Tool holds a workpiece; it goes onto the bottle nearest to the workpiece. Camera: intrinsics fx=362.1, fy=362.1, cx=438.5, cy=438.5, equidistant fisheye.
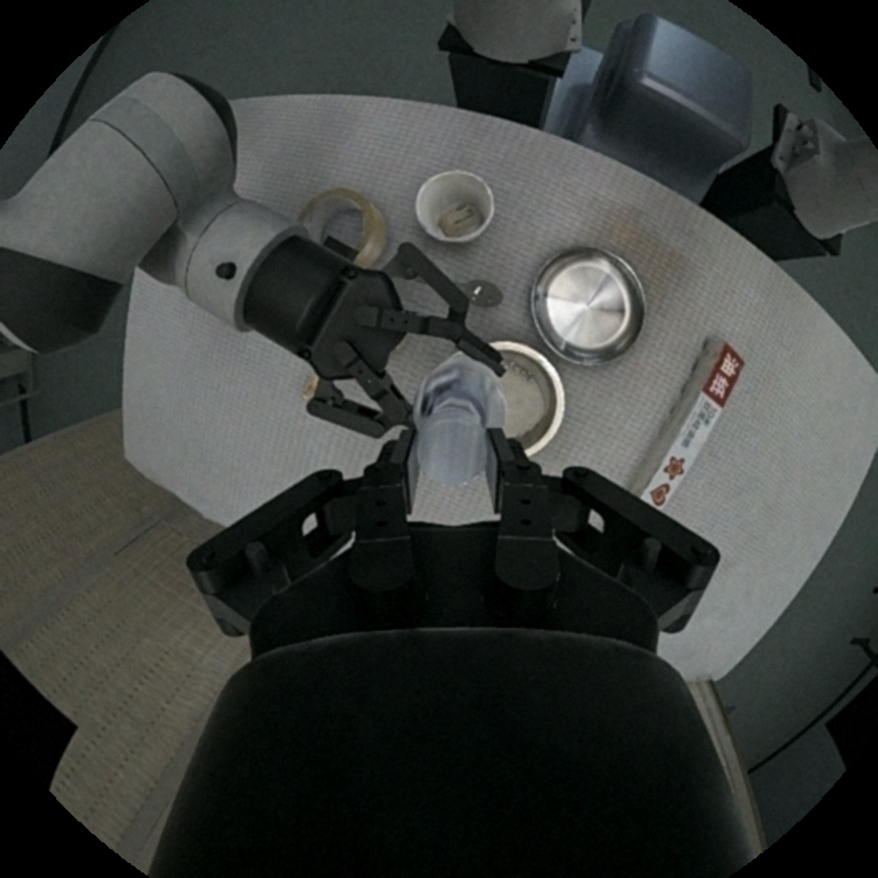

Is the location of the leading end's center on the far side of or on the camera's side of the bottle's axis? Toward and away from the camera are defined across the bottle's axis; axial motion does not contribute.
Far side
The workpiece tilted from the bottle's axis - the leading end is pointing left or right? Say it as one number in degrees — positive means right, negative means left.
-7
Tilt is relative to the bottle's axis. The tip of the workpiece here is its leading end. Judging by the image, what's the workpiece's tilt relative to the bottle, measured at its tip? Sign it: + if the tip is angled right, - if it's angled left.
-7°
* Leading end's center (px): (451, 440)
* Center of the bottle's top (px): (453, 428)
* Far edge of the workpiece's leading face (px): (441, 470)
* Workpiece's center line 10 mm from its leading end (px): (451, 449)
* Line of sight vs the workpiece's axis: 21°
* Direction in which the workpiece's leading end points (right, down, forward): [0.02, -0.36, 0.93]
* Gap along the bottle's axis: 11.2 mm
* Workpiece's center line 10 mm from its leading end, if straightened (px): (449, 447)
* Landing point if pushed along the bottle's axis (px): (453, 433)
